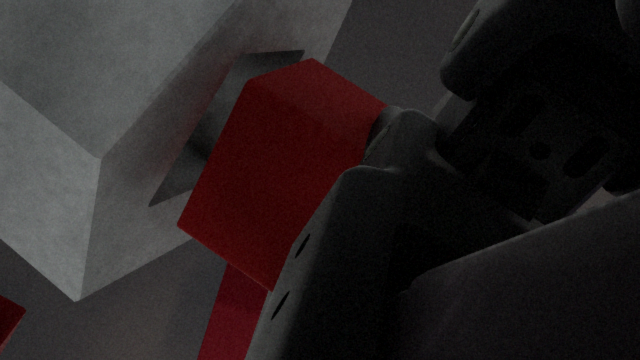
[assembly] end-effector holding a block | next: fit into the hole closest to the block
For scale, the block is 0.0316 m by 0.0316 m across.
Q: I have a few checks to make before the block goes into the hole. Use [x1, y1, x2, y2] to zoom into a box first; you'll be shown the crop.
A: [60, 0, 370, 310]
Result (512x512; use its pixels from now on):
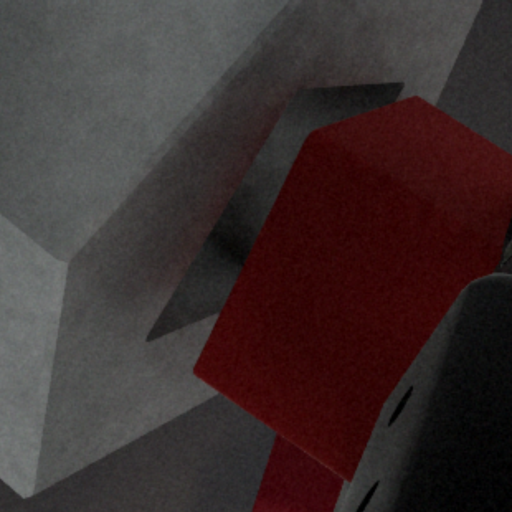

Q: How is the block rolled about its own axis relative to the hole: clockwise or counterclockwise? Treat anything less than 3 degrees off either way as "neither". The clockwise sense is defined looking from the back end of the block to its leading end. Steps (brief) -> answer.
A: Across its leading end, its midline runs from (254, 334) to (369, 109)
Matched to the hole, that would run from (250, 337) to (373, 108)
So it's rolled about 5° counterclockwise
Final answer: Counterclockwise

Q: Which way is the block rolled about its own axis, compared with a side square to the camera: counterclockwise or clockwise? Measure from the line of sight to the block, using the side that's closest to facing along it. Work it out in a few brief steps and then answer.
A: Across its leading end, its midline runs from (254, 334) to (369, 109)
Square to the camera, that would run from (233, 341) to (385, 112)
So it's rolled about 24° counterclockwise
Final answer: Counterclockwise

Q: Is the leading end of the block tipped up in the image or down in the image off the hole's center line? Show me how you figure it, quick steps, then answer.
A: Leading end at (309, 226)
10 mm back along its center line: (380, 274)
If it were straight, that would be at (377, 279)
The difference has a component of 6.8 px up in the image
At about 8.79 px/mm, that's 6.8 / 8.79 = 0.8 mm
Its back end leans asin(0.8 / 10) = 5° that way, so its leading end points down in the image
Final answer: Down

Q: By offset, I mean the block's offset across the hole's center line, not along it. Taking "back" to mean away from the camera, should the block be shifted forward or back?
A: back

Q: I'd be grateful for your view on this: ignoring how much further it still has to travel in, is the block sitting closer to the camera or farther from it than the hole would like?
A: closer
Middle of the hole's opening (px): (284, 204)
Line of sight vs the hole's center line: 74 degrees
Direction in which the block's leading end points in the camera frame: [-0.83, -0.54, 0.15]
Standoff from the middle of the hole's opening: 5.2 mm
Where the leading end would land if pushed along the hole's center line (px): (274, 199)
